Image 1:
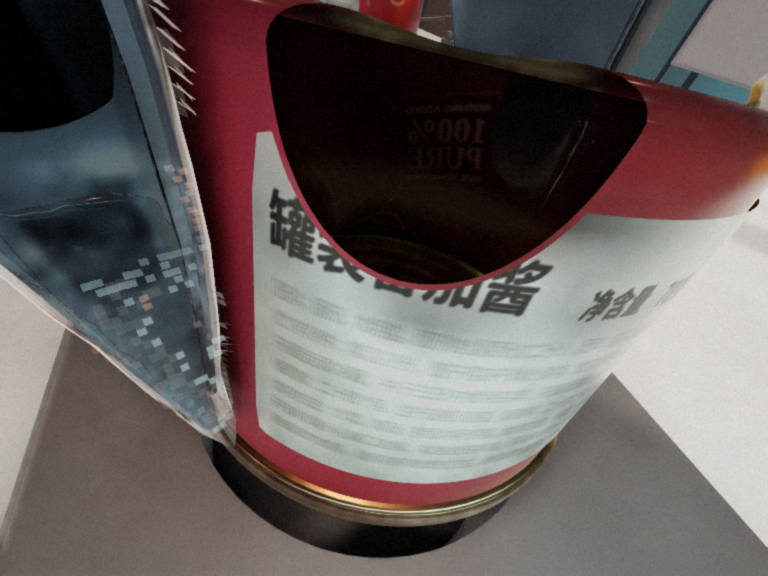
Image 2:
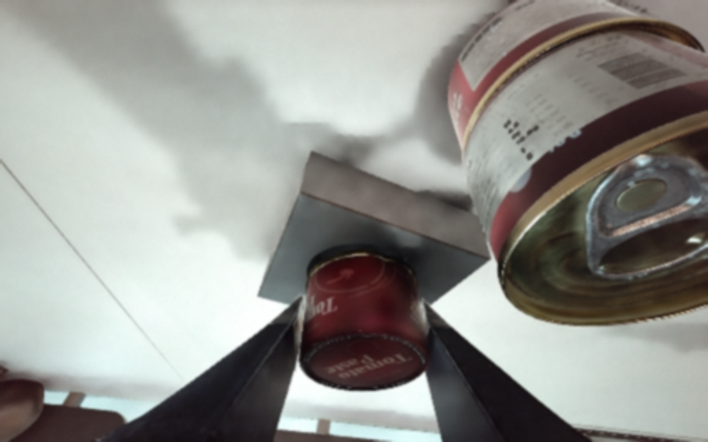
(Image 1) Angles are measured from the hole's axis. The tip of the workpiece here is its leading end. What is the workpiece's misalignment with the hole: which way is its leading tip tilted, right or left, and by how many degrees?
Right, 3 degrees

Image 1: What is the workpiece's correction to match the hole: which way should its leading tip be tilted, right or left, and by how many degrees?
Left, 3 degrees

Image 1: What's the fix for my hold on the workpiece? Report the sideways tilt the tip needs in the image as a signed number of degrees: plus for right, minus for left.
-3°

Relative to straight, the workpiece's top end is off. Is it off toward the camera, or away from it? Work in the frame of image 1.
away

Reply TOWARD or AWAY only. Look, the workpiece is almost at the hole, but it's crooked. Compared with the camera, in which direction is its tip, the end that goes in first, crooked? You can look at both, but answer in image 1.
TOWARD
